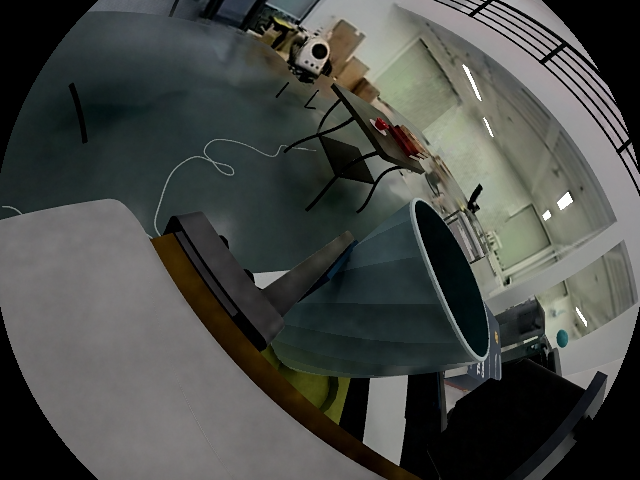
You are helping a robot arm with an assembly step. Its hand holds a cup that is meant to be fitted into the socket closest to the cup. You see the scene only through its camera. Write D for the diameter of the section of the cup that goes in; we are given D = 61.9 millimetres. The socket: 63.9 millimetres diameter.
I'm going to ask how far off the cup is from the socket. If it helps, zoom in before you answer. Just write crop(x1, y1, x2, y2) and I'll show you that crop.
crop(130, 120, 470, 460)
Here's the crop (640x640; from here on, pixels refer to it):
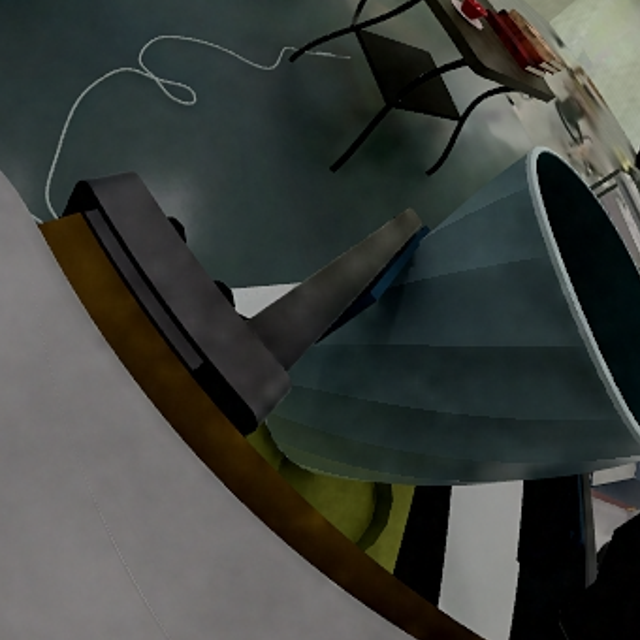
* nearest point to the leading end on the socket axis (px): (355,497)
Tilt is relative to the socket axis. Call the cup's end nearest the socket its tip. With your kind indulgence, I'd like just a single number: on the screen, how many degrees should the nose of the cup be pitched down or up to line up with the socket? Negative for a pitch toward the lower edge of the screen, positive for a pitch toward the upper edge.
+2.5°
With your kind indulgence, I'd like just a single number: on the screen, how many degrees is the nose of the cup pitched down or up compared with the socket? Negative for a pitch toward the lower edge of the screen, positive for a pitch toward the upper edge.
-2.5°
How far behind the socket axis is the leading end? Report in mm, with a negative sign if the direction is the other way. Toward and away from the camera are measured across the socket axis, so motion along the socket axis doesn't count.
-11.4
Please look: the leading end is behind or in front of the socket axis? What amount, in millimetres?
in front, 11.4 mm
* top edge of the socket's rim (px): (331,428)
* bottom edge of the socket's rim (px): (344,561)
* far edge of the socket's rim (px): (392,487)
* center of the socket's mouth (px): (337,495)
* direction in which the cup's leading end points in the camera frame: [-0.63, 0.48, 0.61]
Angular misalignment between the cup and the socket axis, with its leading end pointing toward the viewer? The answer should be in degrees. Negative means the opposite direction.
3.6
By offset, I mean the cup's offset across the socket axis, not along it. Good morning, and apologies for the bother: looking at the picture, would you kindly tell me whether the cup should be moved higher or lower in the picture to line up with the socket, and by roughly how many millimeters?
Lower, by 40.4 mm
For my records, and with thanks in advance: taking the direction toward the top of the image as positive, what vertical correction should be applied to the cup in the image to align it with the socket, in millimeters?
-40.4 mm
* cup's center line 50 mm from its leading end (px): (408,380)
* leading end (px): (324,407)
